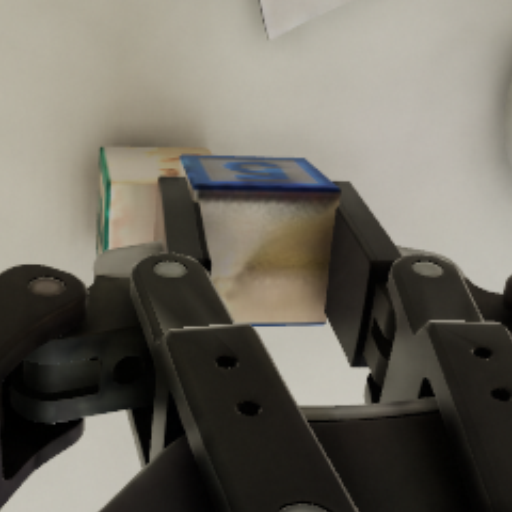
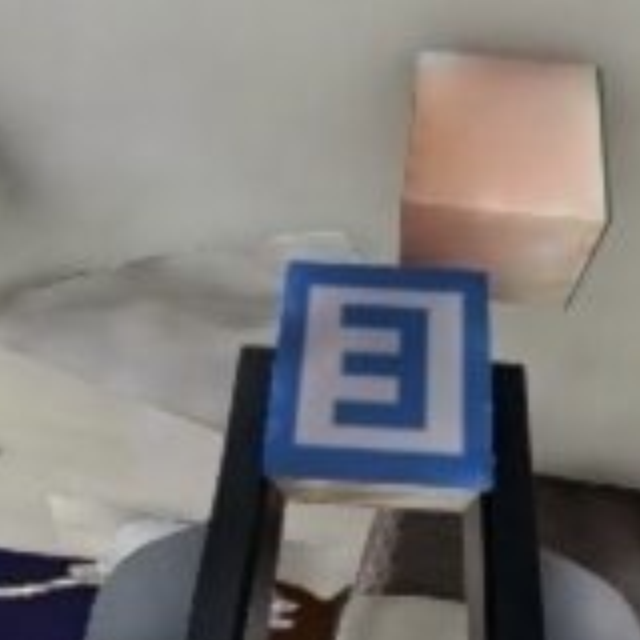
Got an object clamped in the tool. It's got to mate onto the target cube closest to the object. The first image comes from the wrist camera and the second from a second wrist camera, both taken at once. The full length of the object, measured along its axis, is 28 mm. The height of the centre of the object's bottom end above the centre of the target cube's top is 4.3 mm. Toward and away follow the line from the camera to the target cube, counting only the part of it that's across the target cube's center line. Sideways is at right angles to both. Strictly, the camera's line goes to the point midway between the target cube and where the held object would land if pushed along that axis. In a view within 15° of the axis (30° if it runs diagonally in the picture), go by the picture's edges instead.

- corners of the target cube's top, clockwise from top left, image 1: [105, 182], [233, 183], [222, 297], [101, 297]
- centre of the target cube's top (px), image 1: [166, 242]
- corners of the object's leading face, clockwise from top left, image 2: [286, 258], [489, 268], [468, 331], [303, 322]
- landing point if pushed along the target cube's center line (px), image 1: [234, 210]
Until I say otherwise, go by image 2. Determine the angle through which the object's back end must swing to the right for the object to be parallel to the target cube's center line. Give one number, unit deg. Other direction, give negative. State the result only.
-3
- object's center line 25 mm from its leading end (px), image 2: [377, 470]
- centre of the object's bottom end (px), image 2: [386, 298]
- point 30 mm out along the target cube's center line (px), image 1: [187, 303]
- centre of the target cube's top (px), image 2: [492, 261]
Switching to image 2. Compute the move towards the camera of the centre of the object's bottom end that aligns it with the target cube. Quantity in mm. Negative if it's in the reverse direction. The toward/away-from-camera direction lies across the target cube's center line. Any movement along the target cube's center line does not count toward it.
7
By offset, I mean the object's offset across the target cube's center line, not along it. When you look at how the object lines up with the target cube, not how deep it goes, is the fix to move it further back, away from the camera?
No
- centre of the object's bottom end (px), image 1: [239, 217]
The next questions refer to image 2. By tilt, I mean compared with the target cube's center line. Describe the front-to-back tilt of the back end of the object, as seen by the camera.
Leaning away from the camera
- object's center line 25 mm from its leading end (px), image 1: [259, 253]
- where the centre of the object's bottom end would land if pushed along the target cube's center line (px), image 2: [389, 273]
